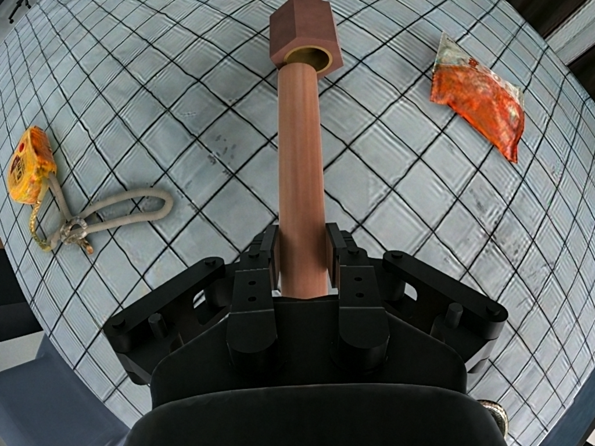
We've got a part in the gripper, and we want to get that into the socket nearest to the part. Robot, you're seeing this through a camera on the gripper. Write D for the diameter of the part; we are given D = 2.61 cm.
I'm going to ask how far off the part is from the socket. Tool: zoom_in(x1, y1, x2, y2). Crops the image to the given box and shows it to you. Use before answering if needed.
zoom_in(220, 20, 420, 220)
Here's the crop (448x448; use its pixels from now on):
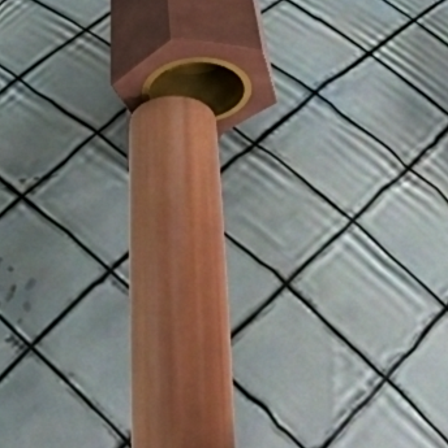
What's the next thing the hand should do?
Shift the part 0.79 cm right and 0.70 cm closer to the camera. Then guide it straight in.
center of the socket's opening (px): (196, 92)
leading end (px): (172, 120)
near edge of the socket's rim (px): (195, 62)
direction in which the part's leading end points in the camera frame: [-0.03, -0.99, 0.12]
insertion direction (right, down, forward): [-0.05, -0.99, 0.09]
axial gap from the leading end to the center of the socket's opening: 0.50 cm
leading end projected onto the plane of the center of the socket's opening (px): (171, 108)
